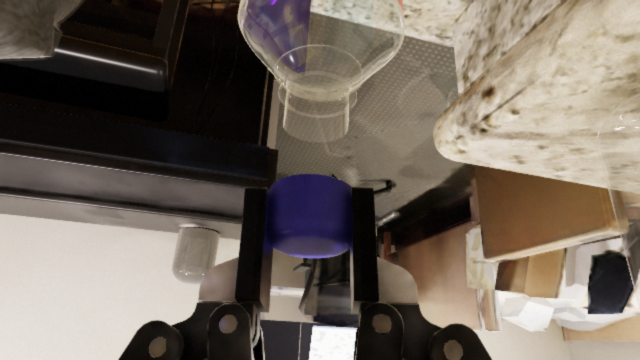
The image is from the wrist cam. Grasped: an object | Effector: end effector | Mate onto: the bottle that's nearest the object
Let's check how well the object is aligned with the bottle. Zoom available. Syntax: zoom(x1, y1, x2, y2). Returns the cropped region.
zoom(190, 70, 400, 280)
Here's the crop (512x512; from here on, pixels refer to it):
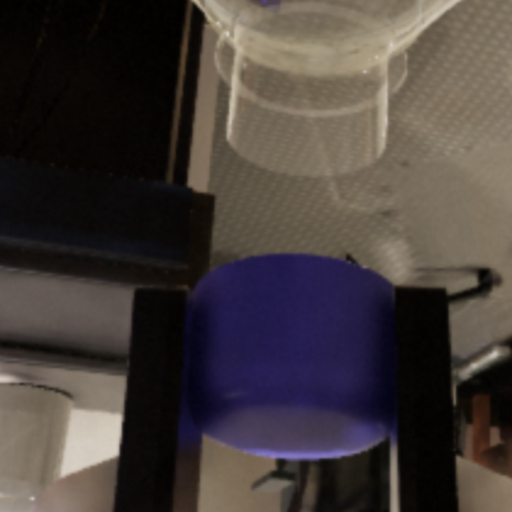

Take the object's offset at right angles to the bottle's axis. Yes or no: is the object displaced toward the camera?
Yes

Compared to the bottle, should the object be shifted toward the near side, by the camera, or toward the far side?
Toward the far side, 1.9 mm.

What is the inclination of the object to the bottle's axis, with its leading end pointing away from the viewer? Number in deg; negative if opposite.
+7

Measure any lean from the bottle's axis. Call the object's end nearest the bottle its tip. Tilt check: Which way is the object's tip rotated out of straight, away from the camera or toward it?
The tip is rotated 7° away from the camera.

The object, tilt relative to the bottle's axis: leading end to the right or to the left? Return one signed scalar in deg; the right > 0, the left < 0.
0

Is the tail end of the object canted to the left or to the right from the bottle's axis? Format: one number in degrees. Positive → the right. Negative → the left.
0

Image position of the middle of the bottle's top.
(306, 140)

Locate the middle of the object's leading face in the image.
(298, 303)

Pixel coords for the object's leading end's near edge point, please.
(301, 251)

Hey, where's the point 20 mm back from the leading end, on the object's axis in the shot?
(291, 432)

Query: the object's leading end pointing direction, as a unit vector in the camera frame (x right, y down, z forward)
[0.04, -0.88, 0.48]

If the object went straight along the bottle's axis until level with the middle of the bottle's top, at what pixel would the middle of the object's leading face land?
(308, 135)

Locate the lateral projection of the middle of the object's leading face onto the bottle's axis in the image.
(296, 307)

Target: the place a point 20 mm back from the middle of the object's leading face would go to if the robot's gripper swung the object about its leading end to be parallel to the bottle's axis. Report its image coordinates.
(291, 437)
